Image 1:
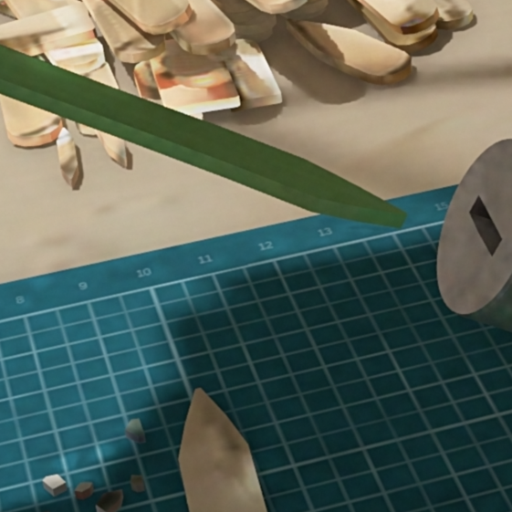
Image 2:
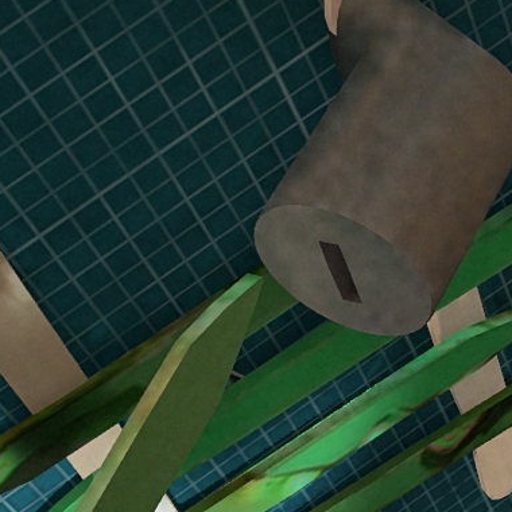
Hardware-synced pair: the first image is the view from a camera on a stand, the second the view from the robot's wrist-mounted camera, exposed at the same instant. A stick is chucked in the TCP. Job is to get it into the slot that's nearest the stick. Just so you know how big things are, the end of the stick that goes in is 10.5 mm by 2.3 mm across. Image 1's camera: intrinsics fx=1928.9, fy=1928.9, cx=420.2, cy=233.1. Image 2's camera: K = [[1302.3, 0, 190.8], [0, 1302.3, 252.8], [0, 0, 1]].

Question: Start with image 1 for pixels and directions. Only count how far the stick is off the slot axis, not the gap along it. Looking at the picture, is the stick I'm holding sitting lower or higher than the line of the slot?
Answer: lower

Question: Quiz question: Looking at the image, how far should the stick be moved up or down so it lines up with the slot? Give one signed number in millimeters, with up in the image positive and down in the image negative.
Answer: +2.8 mm

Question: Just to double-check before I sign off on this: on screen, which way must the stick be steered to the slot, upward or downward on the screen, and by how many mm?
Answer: Upward, 2.8 mm

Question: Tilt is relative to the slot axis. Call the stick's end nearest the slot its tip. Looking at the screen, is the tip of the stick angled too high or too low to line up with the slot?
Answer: Too low

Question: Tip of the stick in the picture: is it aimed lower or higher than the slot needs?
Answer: lower

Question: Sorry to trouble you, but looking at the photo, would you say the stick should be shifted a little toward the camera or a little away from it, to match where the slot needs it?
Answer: toward

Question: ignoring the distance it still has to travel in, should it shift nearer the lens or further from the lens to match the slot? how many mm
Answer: nearer the lens, 8.0 mm
